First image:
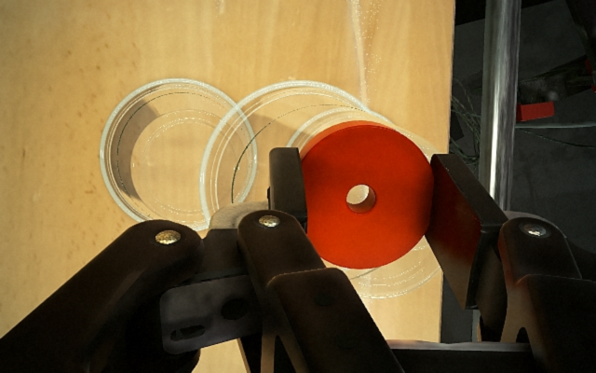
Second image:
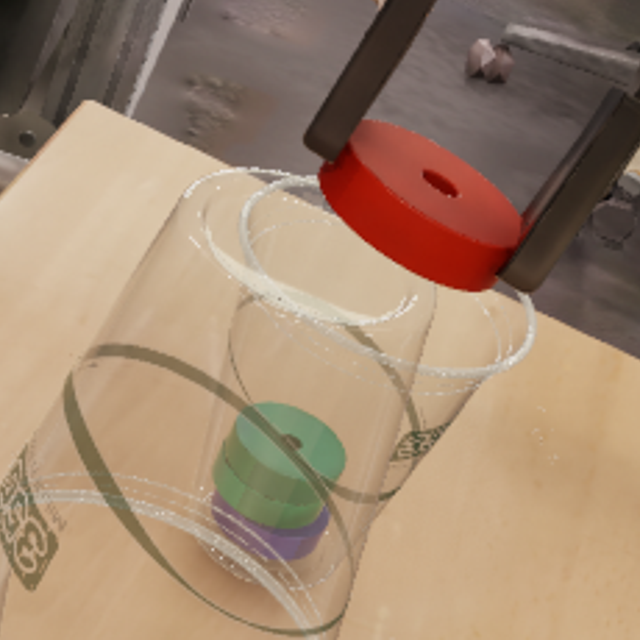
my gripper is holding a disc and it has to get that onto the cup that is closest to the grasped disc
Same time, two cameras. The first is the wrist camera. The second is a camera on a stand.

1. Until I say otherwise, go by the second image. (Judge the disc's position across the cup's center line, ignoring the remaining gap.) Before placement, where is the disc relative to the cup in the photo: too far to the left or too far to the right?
It's too far to the right.
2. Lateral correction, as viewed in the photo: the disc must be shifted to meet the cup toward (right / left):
Left
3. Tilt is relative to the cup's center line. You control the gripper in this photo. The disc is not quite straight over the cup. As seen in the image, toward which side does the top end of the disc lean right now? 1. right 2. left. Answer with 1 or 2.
1
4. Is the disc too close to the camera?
Yes.
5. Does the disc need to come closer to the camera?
No.
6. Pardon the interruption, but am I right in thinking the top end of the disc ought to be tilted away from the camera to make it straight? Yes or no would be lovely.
No
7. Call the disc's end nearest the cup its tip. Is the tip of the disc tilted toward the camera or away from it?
toward
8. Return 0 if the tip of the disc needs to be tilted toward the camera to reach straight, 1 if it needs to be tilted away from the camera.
1
